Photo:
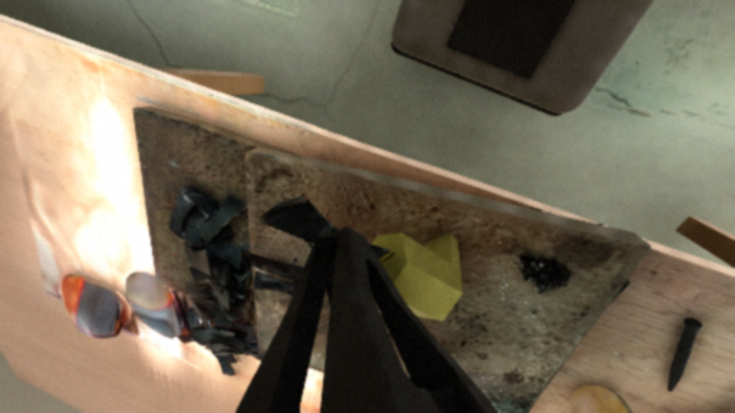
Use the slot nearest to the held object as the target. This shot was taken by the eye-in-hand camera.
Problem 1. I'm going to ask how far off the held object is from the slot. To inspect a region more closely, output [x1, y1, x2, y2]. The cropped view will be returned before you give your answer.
[240, 170, 420, 350]
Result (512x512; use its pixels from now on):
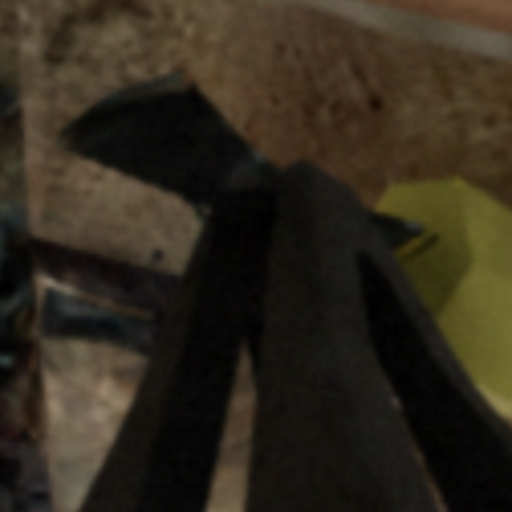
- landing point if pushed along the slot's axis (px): x=398, y=261

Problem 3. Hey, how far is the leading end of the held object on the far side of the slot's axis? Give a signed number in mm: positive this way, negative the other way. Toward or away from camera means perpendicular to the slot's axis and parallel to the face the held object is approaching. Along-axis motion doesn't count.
0
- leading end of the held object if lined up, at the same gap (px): x=385, y=255
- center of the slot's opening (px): x=399, y=262
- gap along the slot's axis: 3 mm
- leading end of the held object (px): x=384, y=254
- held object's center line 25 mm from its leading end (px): x=296, y=206

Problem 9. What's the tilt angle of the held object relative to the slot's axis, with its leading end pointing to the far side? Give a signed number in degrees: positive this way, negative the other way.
16

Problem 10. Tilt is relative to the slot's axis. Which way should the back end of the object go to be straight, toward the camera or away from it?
Away from the camera, by 16°.
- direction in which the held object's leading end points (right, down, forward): [0.56, 0.43, 0.71]
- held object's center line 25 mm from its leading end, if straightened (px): x=271, y=194
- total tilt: 16°
